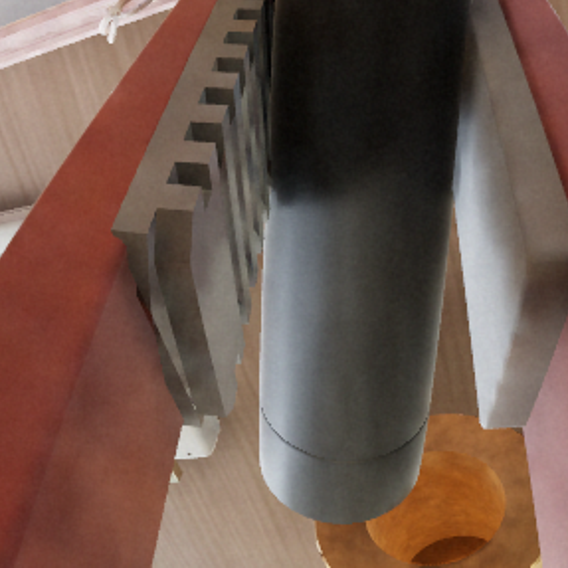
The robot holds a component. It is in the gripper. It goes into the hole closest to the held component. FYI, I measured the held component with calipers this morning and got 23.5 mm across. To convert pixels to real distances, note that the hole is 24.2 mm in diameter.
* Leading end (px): (340, 460)
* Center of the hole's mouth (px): (434, 505)
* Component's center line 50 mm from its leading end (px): (359, 203)
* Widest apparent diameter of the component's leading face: 159 px
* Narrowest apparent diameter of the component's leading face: 124 px
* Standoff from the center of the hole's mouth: 22.5 mm
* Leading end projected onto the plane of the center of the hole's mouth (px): (369, 524)
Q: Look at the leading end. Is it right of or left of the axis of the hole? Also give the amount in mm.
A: Left, 11.5 mm
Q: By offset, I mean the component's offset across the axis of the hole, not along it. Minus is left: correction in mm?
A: 11.5 mm
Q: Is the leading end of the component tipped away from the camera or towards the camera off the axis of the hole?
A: Away
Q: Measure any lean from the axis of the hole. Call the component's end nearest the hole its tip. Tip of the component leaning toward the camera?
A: No
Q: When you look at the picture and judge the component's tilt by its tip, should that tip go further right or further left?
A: The tip should go further right.
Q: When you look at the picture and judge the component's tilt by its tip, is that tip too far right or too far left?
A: The tip is too far left.
